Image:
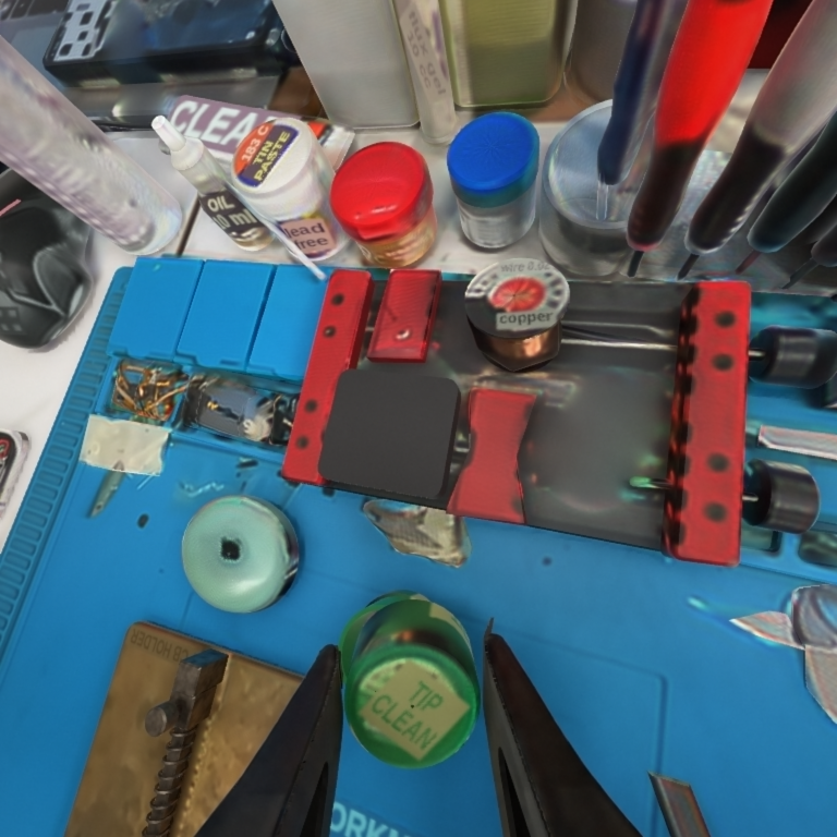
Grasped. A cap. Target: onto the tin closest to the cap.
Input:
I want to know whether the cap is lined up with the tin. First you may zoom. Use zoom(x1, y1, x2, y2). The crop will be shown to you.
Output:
zoom(320, 470, 630, 780)
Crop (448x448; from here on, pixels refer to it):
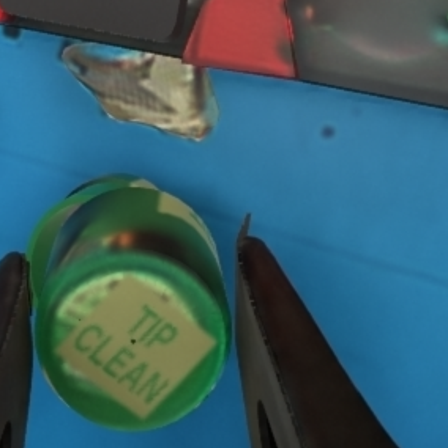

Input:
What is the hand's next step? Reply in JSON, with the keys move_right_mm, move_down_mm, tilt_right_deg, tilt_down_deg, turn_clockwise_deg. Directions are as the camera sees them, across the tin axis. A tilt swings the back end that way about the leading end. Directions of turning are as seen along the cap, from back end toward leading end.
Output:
{"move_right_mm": -10.9, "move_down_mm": 2.4, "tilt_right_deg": -14, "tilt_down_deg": -15, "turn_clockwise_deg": 0}

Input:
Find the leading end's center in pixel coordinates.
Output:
(134, 271)

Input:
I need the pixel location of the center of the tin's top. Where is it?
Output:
(88, 269)

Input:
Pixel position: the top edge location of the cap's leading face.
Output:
(134, 186)

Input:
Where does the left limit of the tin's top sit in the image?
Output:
(24, 263)

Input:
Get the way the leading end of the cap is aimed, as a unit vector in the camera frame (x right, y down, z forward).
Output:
[-0.01, -0.01, 1.00]

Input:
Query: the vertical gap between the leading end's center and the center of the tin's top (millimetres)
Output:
7 mm

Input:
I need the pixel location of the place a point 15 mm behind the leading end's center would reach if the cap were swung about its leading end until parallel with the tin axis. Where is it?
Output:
(108, 302)

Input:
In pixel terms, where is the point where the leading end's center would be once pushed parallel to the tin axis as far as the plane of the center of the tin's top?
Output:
(143, 259)
